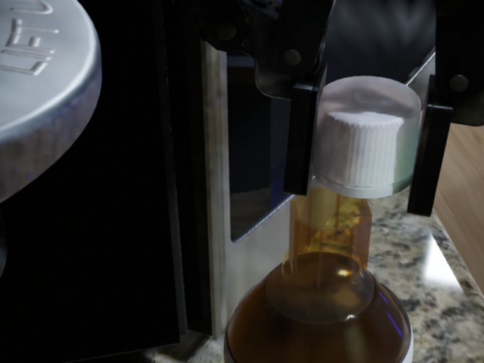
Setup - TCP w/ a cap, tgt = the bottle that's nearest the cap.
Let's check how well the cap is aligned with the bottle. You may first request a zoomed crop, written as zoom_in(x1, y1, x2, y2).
zoom_in(204, 30, 484, 310)
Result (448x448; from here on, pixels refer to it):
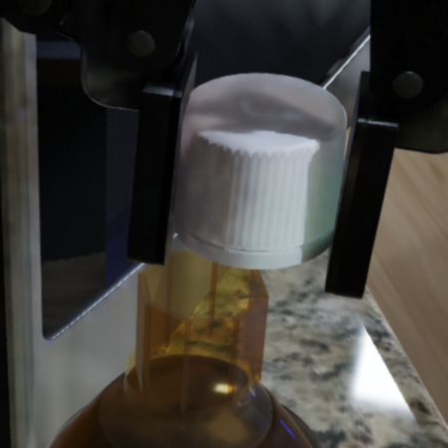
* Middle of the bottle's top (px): [202, 284]
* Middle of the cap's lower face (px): [254, 224]
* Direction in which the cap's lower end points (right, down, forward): [0.03, 0.84, 0.54]
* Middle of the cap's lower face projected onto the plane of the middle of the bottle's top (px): [249, 287]
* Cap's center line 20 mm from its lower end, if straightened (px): [261, 131]

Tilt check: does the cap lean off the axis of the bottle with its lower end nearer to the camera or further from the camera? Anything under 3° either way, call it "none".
none

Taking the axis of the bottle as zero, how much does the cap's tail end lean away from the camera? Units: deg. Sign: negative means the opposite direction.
1

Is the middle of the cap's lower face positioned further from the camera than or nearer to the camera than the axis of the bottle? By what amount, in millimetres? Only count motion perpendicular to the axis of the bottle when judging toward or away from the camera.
Nearer, 0.1 mm

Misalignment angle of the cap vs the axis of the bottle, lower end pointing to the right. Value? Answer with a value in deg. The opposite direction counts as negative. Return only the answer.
1

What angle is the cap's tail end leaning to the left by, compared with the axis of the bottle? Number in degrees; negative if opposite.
1
